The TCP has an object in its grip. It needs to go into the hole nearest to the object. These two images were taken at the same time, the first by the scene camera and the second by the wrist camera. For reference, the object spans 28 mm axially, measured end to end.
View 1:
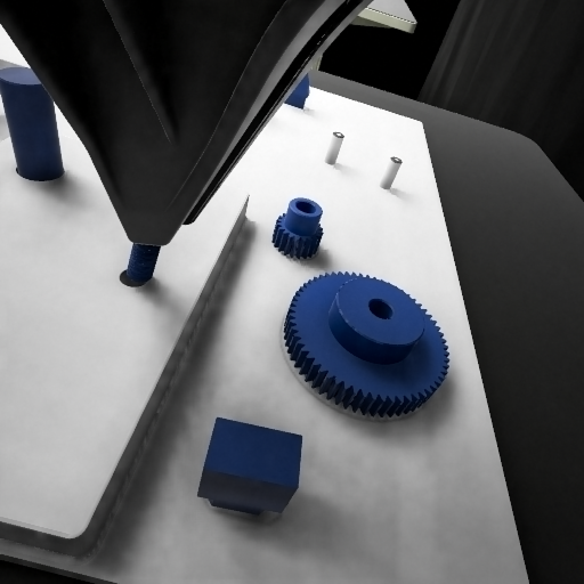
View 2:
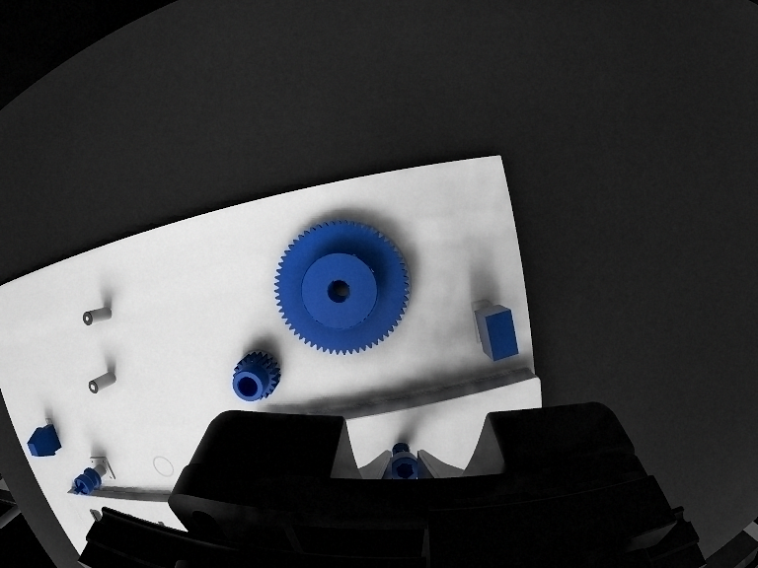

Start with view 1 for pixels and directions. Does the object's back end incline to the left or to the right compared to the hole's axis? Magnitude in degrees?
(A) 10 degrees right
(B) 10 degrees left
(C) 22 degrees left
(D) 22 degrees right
A
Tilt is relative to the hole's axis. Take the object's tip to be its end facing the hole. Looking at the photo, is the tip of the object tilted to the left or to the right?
To the left.
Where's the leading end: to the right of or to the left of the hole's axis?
Right
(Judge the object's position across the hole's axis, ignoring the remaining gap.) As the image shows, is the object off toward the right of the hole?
Yes
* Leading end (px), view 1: (139, 273)
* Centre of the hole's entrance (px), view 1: (134, 277)
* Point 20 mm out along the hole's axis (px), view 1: (133, 228)
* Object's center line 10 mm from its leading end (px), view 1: (144, 253)
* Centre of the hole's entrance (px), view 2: (401, 450)
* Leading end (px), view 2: (400, 449)
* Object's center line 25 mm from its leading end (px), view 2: (404, 468)
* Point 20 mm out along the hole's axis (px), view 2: (404, 472)
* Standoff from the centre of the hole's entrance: 0.002 m
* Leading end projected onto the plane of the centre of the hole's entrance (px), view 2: (400, 448)
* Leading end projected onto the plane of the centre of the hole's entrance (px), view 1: (139, 277)
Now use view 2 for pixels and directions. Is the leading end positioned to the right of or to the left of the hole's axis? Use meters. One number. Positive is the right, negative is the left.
0.000
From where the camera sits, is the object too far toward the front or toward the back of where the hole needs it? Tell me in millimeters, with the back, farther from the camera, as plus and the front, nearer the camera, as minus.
-2 mm
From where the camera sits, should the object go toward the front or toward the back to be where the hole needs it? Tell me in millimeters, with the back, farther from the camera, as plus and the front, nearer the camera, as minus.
+2 mm
